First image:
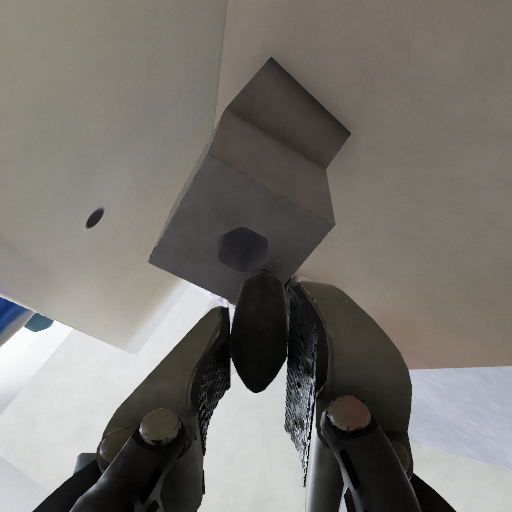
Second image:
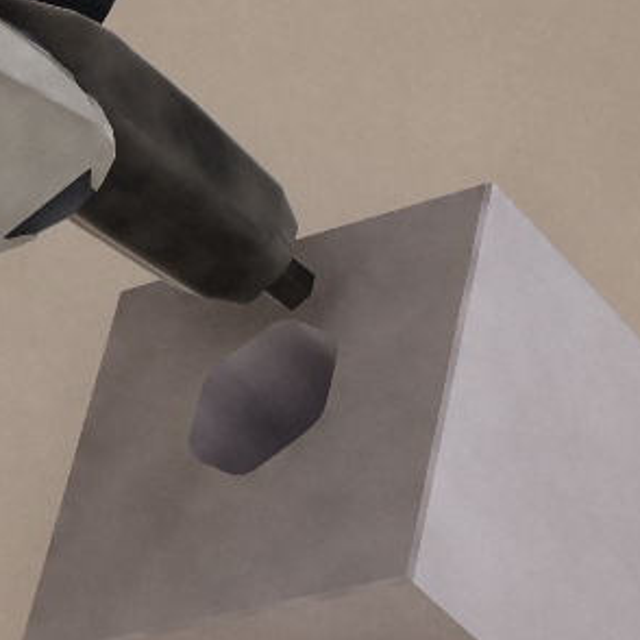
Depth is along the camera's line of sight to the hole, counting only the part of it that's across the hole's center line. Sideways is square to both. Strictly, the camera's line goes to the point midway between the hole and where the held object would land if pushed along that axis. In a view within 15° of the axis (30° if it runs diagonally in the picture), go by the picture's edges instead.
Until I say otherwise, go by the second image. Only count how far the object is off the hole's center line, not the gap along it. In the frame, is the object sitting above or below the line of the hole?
Above

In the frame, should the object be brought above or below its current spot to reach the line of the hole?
Below

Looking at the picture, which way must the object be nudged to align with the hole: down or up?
Down

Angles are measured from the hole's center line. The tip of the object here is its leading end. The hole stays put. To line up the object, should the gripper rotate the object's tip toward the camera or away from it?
Rotate the tip 2° away from the camera.

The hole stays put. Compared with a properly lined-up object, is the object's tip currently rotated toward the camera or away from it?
The tip is rotated 2° toward the camera.

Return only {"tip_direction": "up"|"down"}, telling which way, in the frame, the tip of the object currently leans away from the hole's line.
{"tip_direction": "up"}

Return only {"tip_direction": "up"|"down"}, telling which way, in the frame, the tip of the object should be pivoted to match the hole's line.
{"tip_direction": "down"}

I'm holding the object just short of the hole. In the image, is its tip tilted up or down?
Up
